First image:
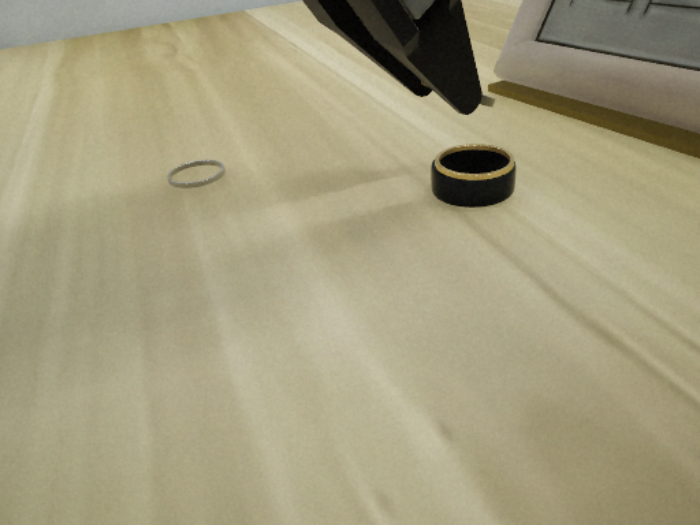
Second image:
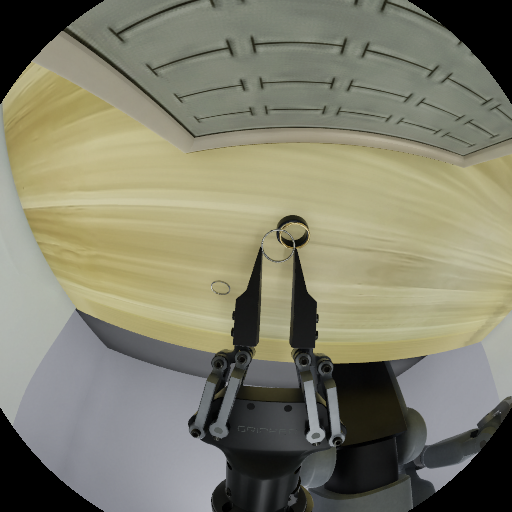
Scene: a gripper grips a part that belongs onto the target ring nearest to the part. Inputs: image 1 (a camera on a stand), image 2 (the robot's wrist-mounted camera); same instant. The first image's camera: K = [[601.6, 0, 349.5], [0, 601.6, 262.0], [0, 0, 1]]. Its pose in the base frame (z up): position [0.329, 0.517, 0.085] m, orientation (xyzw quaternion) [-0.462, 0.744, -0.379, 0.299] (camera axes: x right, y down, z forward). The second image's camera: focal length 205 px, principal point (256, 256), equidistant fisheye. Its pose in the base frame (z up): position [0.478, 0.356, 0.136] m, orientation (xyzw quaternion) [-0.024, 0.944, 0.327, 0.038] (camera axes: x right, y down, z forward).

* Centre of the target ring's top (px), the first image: (474, 157)
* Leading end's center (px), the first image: (456, 95)
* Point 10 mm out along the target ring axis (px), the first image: (475, 122)
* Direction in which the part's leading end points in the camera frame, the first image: [-0.29, 0.90, 0.33]
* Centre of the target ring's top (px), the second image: (294, 236)
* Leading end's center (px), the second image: (278, 245)
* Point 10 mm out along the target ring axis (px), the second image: (295, 245)
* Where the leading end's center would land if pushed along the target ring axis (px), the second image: (278, 233)
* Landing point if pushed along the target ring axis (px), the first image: (456, 143)
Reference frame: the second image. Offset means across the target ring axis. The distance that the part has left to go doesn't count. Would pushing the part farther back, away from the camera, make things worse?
No
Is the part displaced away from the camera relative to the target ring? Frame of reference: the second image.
No
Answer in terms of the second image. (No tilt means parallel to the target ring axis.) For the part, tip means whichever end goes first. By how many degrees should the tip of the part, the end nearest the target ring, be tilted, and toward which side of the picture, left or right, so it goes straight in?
2° to the right
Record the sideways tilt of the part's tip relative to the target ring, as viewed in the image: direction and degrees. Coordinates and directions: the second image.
Left, 2°
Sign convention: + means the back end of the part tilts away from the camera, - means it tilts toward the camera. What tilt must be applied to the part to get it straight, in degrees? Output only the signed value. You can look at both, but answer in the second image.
+25
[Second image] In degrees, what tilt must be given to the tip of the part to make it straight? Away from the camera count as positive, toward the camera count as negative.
-25°
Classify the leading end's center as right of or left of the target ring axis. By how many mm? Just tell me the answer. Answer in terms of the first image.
Left, 5.0 mm
